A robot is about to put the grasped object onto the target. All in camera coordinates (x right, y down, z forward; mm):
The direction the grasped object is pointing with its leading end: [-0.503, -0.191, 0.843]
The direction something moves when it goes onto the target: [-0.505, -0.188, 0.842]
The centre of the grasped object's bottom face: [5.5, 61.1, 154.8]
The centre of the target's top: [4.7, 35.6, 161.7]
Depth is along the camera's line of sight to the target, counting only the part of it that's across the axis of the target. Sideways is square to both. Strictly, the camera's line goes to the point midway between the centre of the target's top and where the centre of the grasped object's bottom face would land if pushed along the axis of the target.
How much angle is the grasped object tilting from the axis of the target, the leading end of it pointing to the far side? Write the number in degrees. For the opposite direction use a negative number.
0
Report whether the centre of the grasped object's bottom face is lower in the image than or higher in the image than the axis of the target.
lower
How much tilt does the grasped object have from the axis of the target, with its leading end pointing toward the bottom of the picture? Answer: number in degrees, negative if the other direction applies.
0
